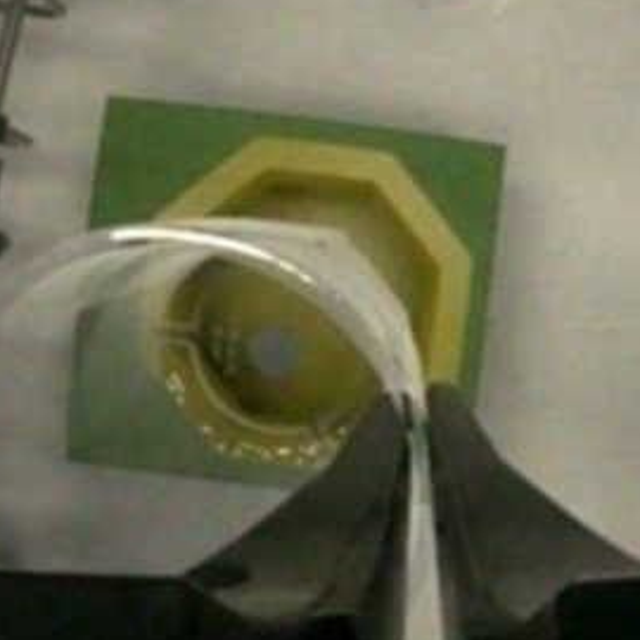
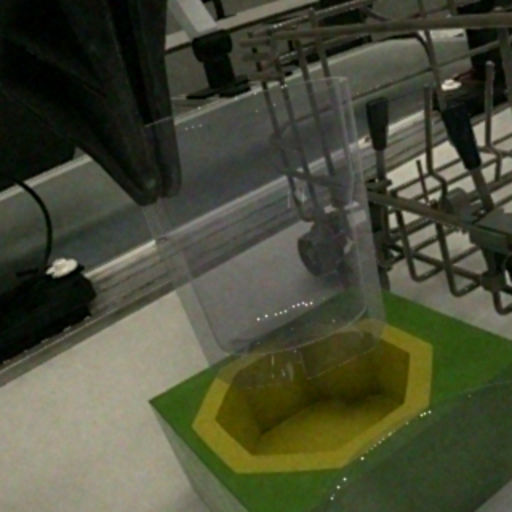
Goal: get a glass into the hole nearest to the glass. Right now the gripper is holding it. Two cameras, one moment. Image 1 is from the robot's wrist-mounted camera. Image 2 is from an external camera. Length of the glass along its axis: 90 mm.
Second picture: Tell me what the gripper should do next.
Swing the glass's rear end 14.5 deg toward the viewer, pivoting on its leading end. Move the glass 11.6 mm toward the viewer. Then slide it straight in.
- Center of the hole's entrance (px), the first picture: [304, 305]
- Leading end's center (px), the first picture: [279, 345]
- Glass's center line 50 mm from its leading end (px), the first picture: [231, 411]
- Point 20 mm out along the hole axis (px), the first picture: [302, 306]
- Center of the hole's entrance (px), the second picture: [312, 387]
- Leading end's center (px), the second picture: [300, 351]
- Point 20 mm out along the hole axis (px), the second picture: [297, 341]
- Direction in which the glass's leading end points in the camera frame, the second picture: [0.25, 0.96, 0.11]
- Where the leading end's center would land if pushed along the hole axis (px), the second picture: [307, 370]
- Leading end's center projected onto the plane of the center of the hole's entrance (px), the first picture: [281, 343]
